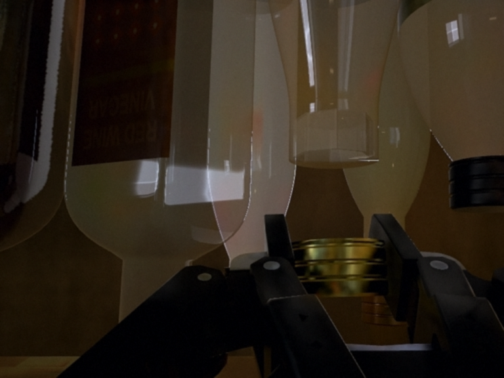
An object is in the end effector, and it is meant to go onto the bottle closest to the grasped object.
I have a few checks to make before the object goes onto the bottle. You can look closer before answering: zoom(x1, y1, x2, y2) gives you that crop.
zoom(270, 100, 500, 330)
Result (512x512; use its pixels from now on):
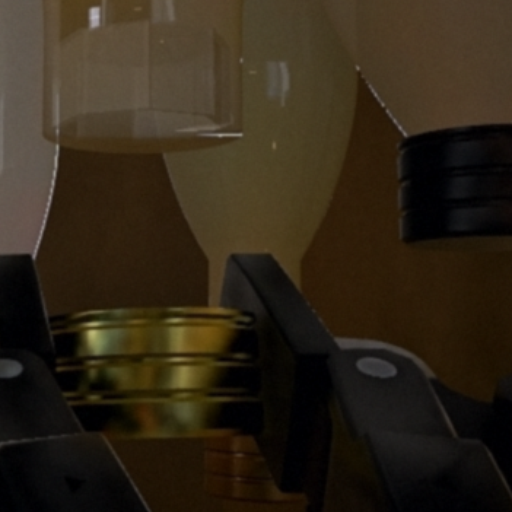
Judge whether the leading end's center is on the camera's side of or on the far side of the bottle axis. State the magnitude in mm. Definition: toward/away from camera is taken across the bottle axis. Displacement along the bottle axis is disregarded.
Camera's side, 4.9 mm
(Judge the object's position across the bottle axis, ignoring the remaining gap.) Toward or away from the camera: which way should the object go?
Away from the camera
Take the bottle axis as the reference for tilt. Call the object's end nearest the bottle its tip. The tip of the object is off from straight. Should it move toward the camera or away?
toward
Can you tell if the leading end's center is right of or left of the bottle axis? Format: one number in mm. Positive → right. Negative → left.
0.2
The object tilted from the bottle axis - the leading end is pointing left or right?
Left
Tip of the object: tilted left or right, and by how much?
Left by 4°
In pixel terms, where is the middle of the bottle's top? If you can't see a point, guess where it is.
(140, 135)
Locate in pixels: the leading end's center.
(141, 319)
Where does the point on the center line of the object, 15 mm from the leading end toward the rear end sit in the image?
(147, 418)
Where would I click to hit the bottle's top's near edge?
(140, 112)
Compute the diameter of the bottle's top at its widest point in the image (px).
201 px
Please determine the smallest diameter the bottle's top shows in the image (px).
41 px
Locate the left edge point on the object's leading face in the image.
(30, 323)
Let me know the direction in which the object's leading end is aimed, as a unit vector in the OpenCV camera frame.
[-0.02, -0.98, 0.22]
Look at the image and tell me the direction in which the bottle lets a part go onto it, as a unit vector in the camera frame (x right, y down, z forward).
[0.03, -0.99, 0.14]
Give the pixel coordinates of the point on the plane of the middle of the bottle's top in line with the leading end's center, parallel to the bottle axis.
(141, 128)
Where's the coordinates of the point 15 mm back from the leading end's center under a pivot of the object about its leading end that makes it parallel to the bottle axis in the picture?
(140, 418)
